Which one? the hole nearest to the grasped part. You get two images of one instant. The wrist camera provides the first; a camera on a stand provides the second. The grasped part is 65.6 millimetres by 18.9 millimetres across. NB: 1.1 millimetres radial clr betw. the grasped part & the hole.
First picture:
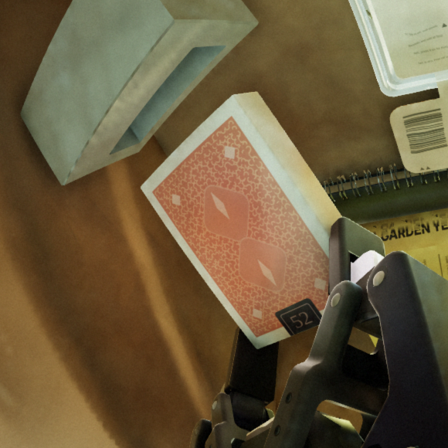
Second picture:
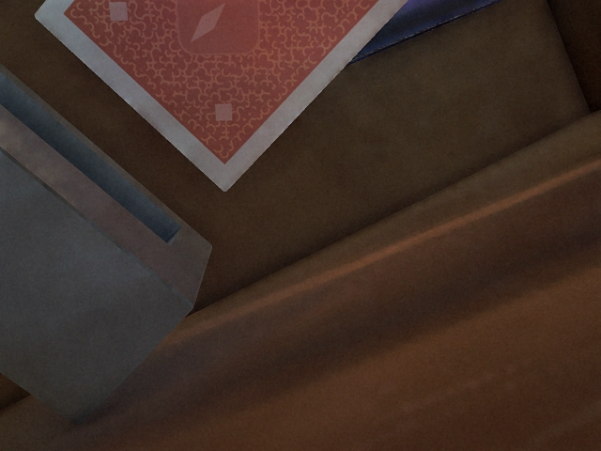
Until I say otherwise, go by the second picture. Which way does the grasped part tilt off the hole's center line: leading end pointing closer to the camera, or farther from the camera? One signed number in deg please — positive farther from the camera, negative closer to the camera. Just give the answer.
+2.0
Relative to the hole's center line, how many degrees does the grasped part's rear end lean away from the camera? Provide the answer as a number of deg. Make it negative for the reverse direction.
-2.0
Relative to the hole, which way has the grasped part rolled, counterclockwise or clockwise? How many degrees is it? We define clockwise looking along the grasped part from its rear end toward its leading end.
3.0° clockwise
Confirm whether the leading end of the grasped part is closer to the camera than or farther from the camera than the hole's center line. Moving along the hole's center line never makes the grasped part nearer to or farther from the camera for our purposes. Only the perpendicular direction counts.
Farther
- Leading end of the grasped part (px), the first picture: (192, 140)
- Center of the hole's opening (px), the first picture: (161, 102)
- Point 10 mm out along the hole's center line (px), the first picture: (174, 120)
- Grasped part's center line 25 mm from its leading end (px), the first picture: (225, 189)
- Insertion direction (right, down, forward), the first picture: [-0.57, -0.79, -0.21]
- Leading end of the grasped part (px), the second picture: (142, 108)
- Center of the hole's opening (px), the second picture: (80, 155)
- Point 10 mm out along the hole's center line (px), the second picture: (104, 128)
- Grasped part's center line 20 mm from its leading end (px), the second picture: (189, 55)
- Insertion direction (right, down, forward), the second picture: [-0.69, 0.71, 0.12]
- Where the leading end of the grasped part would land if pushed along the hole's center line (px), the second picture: (96, 160)
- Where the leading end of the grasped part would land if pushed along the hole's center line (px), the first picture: (167, 104)
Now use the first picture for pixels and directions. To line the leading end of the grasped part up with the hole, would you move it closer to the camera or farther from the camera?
Closer
